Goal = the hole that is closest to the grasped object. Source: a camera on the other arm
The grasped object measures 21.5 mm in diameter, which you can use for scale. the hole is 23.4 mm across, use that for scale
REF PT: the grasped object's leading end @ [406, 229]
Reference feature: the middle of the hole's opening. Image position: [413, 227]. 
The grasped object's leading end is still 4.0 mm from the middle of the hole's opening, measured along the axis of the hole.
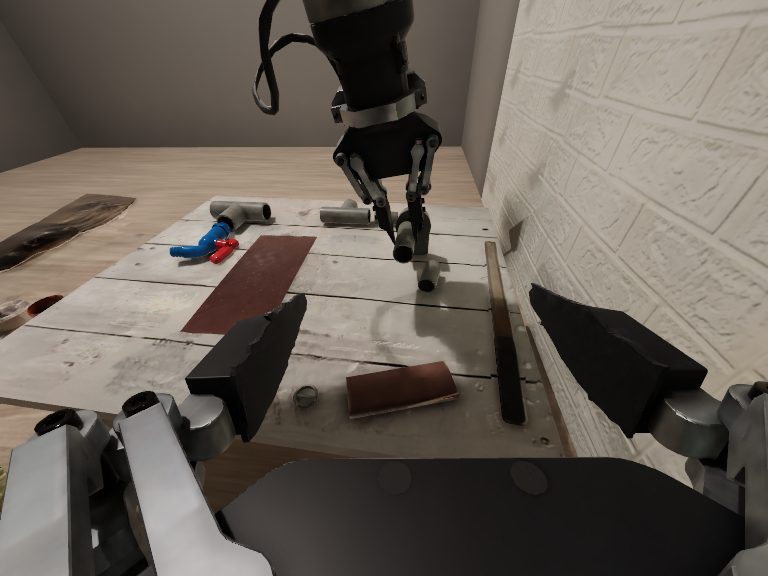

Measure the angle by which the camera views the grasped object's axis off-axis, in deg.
19
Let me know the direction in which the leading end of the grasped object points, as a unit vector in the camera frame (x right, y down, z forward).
[0.12, -0.50, 0.86]
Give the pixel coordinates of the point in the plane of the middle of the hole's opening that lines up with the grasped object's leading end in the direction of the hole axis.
[407, 229]
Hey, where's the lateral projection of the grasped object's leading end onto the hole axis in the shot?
[413, 227]
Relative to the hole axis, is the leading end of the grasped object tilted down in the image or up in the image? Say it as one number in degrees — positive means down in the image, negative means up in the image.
-7
